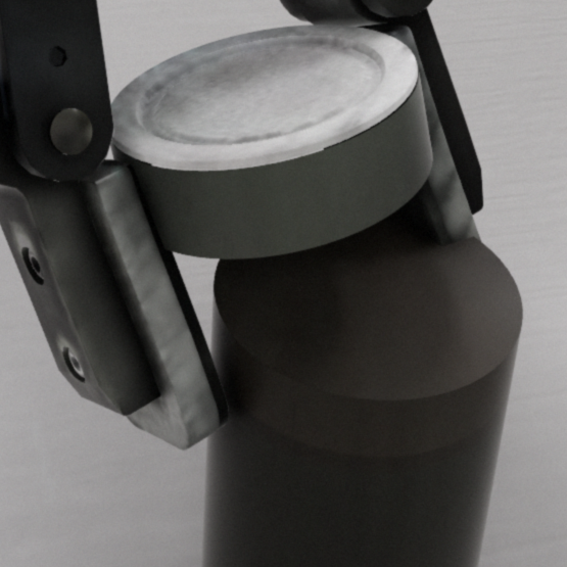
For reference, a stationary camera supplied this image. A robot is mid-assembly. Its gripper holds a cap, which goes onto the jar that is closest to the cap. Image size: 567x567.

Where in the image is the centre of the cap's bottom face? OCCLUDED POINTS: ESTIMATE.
[278, 175]
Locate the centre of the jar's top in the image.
[366, 289]
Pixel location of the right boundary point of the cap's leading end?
[433, 155]
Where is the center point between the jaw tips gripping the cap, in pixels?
[317, 357]
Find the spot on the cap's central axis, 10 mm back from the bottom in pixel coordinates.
[264, 107]
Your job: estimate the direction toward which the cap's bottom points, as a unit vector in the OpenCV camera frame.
[0.19, 0.92, 0.34]
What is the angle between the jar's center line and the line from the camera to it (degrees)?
51 deg
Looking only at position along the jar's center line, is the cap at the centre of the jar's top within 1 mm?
No
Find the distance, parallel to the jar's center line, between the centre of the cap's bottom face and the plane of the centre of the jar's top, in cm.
1.26 cm
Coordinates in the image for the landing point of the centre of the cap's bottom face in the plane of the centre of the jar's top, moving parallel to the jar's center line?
[273, 253]
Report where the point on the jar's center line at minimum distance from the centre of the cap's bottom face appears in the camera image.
[375, 211]
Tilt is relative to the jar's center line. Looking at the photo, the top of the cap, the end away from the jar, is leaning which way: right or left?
left
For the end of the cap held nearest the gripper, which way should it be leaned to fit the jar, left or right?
right
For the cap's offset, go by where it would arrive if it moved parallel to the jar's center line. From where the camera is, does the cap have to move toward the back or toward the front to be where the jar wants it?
front
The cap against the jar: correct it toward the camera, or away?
toward the camera
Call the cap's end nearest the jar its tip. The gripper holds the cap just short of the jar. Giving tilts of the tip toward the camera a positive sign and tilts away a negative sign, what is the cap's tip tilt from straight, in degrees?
+6°
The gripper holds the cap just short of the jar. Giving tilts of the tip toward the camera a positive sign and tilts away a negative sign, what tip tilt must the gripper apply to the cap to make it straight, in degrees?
-6°
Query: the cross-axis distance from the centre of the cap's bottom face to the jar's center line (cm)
1.40 cm
